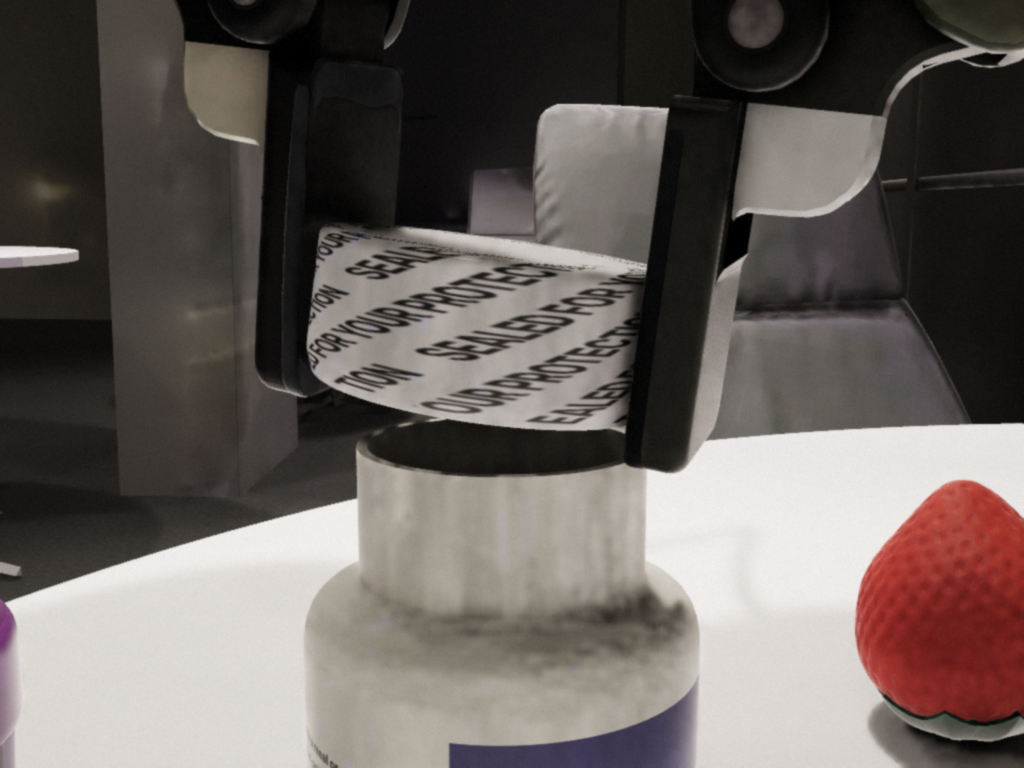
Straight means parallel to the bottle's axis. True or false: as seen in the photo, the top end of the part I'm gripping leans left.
False

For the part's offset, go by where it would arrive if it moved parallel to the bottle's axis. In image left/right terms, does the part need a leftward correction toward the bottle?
No
